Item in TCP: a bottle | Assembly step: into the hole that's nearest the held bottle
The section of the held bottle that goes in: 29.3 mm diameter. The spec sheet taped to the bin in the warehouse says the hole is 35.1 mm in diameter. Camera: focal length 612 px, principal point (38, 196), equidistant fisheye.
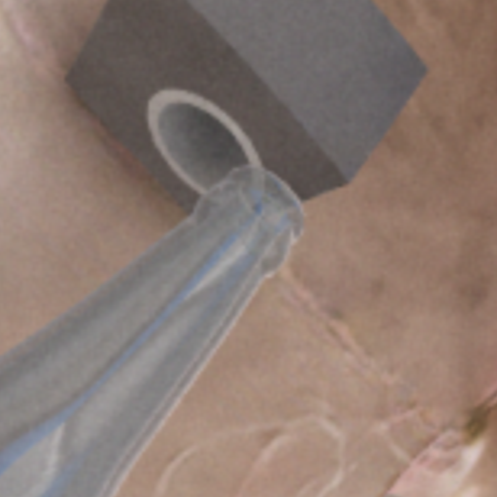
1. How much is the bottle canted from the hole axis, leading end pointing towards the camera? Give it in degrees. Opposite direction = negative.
0
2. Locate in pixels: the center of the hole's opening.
(203, 151)
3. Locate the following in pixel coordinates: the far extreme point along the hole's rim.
(186, 174)
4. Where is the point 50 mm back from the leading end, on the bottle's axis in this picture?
(153, 325)
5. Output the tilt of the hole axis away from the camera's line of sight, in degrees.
59°
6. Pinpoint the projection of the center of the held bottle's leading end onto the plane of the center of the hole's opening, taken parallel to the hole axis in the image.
(269, 200)
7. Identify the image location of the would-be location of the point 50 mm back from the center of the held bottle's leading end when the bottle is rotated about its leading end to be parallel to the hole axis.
(154, 326)
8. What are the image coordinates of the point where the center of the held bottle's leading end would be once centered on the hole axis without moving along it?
(203, 151)
